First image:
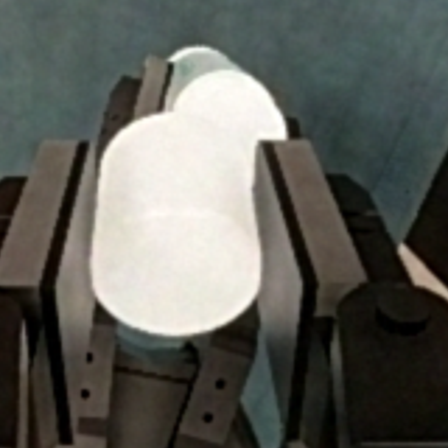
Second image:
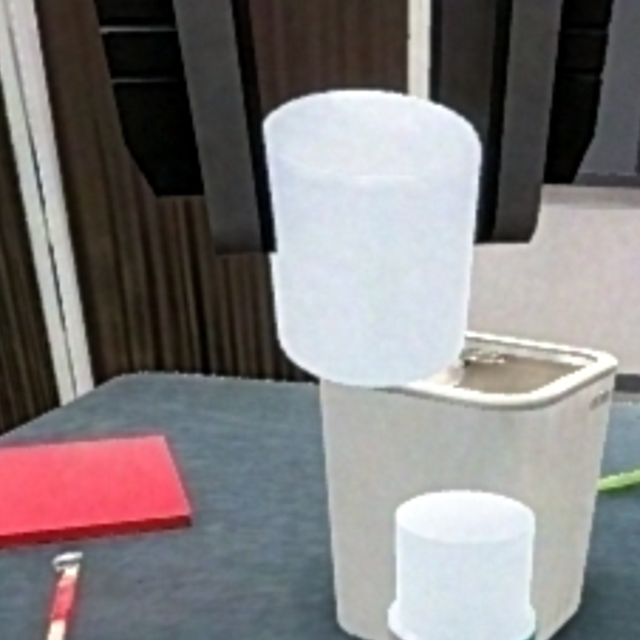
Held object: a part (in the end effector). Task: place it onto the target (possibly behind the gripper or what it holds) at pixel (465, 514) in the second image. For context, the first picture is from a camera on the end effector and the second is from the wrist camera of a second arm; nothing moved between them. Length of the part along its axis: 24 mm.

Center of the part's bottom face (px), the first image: [174, 175]
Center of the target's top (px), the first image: [235, 140]
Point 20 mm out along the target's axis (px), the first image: [251, 164]
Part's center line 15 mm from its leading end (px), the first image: [175, 236]
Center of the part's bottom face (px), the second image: [372, 332]
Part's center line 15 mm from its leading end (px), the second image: [371, 215]
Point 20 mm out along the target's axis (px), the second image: [470, 374]
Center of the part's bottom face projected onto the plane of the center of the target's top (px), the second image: [376, 520]
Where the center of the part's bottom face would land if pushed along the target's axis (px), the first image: [166, 142]

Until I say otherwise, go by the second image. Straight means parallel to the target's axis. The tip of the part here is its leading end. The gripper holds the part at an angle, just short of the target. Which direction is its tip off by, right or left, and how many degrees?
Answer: Left, 2 degrees

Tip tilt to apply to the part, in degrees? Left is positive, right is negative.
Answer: -2°

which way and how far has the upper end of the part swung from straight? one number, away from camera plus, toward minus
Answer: -21°

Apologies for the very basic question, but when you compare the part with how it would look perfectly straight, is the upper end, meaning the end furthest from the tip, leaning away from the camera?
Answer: No

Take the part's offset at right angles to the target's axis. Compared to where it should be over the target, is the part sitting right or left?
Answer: left

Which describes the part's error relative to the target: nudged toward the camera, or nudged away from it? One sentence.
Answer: It's nudged toward the camera.

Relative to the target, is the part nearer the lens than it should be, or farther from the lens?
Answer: Nearer

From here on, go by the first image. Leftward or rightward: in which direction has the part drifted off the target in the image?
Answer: Leftward

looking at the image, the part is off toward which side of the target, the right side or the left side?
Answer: the left side

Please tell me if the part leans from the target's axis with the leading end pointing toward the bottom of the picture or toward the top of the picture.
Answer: Up
